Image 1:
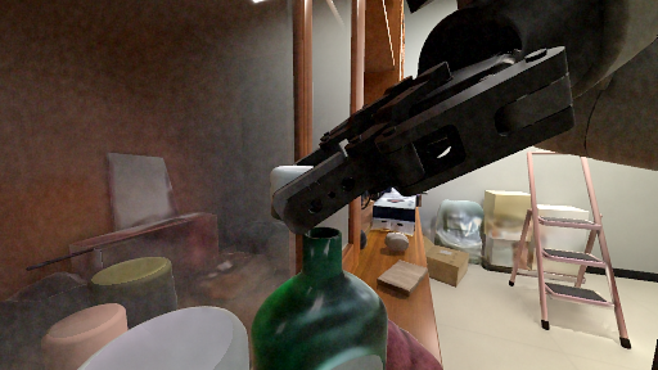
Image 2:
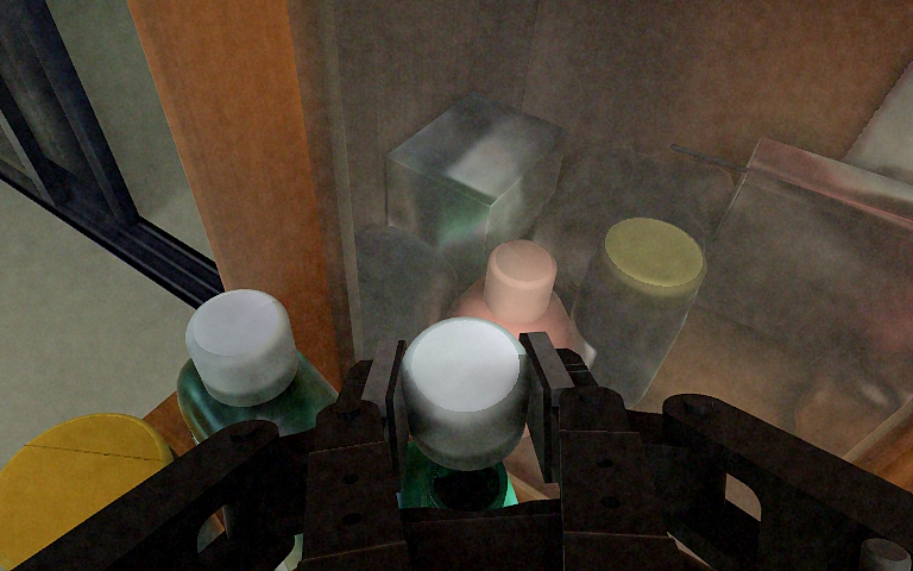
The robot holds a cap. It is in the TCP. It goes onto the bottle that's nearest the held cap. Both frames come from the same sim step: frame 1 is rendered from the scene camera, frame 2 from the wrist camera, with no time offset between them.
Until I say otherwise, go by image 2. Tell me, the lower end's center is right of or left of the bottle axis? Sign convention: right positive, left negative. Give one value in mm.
-2.6
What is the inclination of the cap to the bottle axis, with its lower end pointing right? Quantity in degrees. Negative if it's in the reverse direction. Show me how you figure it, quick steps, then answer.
Lower end at (466, 414)
20 mm back along its center line: (465, 372)
If it were straight, that would be at (472, 370)
The difference has a component of 6.8 px left
At about 4.23 px/mm, that's 6.8 / 4.23 = 1.6 mm
Its rear end leans asin(1.6 / 20) = 5° that way, so its lower end points right
So: 5
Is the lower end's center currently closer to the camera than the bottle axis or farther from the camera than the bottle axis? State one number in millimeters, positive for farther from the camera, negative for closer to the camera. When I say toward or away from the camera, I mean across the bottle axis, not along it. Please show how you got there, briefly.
Image 2: lower end at (466, 414), bottle at (466, 479)
Image 1: lower end at (300, 212), bottle at (322, 232)
Let g be the gap along the axis, d the offset away from image 2's camera, and s the offset to the right in image 2
s ≈ -2.6 mm
In image 2 it looks 16.0 mm out along the axis: 0.42 g + 0.91 d + 0.02 s = 16.0
In image 1 it looks 10.8 mm out along the axis: 0.95 g - 0.02 d + 0.32 s = 10.8
Solving: g = 12.5 mm, d = 11.9 mm
So: 11.9
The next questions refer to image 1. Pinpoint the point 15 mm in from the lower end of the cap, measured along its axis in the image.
(301, 185)
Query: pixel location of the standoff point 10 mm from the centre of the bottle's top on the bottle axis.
(322, 215)
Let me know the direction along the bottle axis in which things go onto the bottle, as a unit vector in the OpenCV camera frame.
[0.00, 0.99, 0.12]
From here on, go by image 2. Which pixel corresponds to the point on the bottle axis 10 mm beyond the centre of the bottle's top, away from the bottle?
(469, 461)
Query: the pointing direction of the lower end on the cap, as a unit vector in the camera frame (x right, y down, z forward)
[0.03, 0.65, 0.76]
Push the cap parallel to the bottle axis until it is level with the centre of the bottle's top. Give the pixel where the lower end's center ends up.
(463, 436)
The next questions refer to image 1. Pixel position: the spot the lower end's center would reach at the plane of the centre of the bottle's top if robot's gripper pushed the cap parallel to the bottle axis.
(300, 234)
